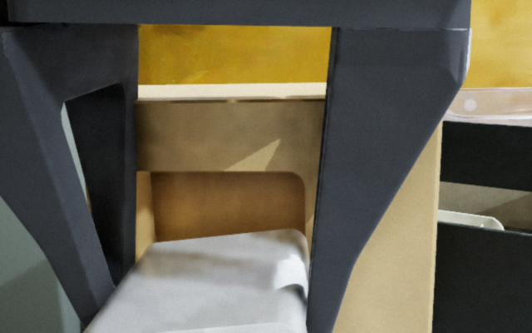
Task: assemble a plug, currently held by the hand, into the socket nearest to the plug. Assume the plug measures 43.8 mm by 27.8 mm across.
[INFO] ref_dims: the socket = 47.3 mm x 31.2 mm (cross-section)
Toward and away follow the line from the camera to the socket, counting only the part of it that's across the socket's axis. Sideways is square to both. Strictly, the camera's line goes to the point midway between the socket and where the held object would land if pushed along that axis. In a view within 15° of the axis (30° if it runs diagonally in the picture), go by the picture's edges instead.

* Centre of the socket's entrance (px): [215, 228]
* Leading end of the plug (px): [230, 283]
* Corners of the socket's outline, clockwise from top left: [122, 171], [304, 171], [305, 284], [132, 281]
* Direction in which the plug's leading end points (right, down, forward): [0.09, -0.25, 0.96]
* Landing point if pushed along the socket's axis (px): [230, 280]
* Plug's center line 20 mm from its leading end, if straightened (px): [217, 321]

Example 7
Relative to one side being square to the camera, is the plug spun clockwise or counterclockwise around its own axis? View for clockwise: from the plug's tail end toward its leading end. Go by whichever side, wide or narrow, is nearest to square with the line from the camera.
Counterclockwise

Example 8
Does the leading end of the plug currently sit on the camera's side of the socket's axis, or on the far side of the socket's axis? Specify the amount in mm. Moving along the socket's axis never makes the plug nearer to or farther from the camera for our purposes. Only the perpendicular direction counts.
Far side, 12.5 mm

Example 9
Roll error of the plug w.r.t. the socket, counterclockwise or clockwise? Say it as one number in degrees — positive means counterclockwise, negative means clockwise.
7

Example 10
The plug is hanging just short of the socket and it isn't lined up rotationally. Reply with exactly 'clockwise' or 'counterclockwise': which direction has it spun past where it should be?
counterclockwise
